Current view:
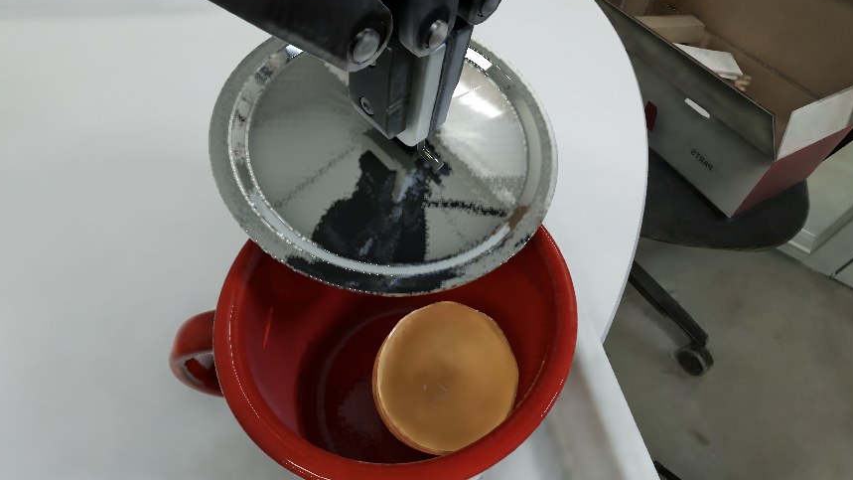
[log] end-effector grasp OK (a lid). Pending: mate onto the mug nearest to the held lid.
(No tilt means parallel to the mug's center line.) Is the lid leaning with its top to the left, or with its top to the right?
Top to the right
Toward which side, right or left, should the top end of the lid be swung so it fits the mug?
left
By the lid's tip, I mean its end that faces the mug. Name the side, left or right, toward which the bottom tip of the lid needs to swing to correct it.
right
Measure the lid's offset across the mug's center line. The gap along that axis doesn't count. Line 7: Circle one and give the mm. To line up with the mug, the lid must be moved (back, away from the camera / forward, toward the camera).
Forward, toward the camera, 44.1 mm
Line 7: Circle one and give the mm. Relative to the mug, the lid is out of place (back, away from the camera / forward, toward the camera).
Back, away from the camera, 44.1 mm
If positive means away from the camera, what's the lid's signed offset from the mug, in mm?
+44.1 mm
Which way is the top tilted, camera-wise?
Toward the camera.
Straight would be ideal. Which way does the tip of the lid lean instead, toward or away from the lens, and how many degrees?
Away from the lens, 12°
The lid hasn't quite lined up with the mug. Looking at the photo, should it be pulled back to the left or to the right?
It should be pulled back to the right.
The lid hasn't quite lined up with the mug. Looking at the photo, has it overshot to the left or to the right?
It has overshot to the left.
